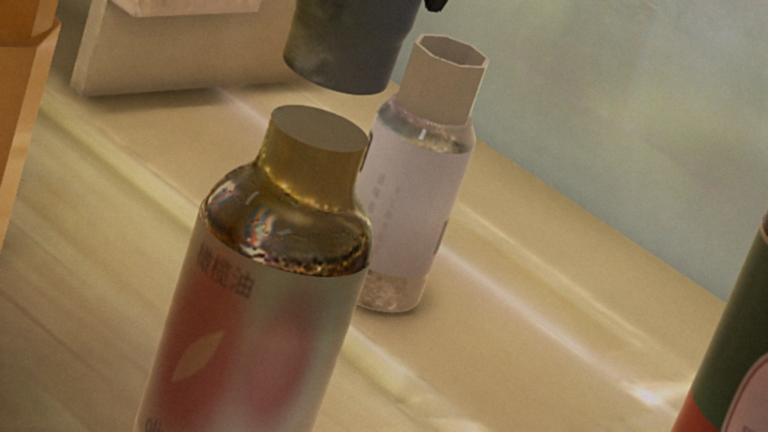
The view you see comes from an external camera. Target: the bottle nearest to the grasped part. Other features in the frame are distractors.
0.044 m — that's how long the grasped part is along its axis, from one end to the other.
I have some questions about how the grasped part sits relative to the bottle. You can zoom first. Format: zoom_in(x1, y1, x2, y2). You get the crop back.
zoom_in(200, 0, 440, 240)
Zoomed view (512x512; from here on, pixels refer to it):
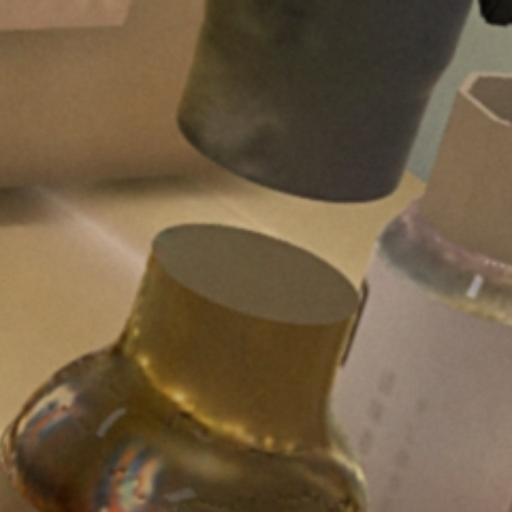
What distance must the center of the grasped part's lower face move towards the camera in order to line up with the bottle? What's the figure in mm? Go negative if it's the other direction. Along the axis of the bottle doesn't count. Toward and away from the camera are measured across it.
2.9
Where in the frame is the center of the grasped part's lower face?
(287, 149)
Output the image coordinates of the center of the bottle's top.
(256, 273)
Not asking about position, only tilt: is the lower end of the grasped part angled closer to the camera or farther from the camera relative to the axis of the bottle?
farther
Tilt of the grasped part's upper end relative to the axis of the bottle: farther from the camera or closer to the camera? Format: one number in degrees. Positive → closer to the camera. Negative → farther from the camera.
2
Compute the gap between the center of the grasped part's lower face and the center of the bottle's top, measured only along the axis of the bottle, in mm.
14.5 mm
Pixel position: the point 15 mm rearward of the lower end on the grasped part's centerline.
(325, 31)
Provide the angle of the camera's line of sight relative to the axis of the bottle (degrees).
68°
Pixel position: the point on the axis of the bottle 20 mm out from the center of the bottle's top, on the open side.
(306, 116)
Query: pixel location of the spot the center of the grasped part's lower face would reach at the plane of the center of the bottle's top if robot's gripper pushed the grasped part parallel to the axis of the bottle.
(251, 262)
